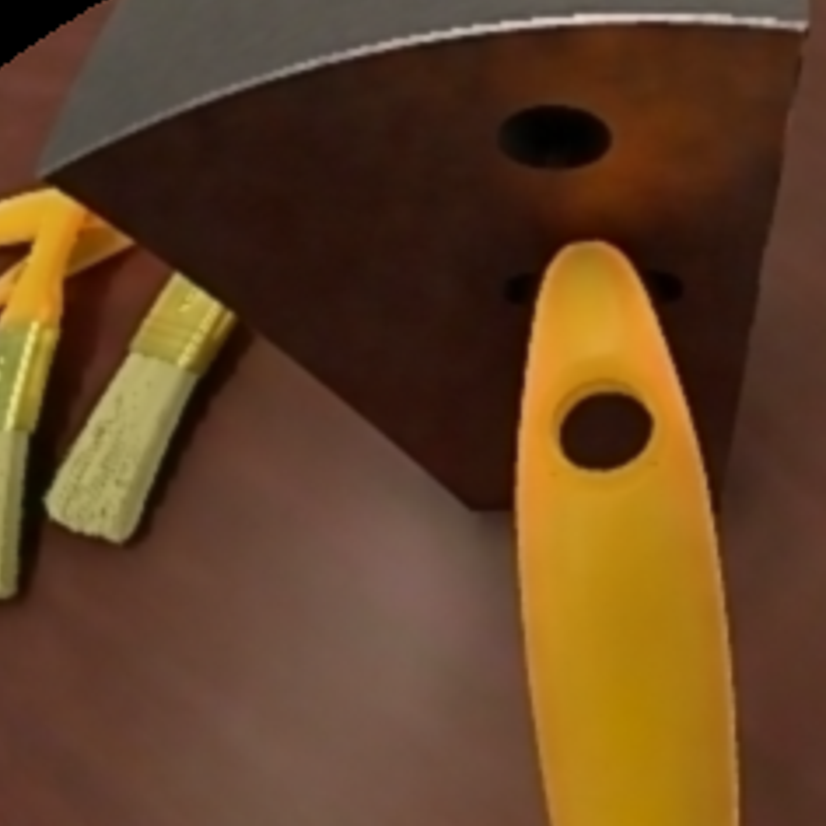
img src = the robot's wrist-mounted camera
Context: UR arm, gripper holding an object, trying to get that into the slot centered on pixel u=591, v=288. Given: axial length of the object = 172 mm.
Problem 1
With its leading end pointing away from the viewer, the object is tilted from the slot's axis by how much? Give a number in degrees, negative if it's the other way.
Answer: -7
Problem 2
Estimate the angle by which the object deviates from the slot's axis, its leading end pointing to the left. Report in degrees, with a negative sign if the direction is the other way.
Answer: 9
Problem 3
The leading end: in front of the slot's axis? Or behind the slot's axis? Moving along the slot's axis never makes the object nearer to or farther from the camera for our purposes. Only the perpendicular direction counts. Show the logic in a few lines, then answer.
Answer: Leading end at (585, 244), slot at (591, 288)
Gap along the axis ≈ 1.8 mm
Pushed straight in, it lands at (587, 229)
Its miss has a component of 59.1 px toward the viewer
Scale that way ≈ 5.62 px/mm
Offset = 59.1 / 5.62 = 10.5 mm
Answer: in front
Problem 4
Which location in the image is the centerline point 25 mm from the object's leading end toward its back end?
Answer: (613, 520)
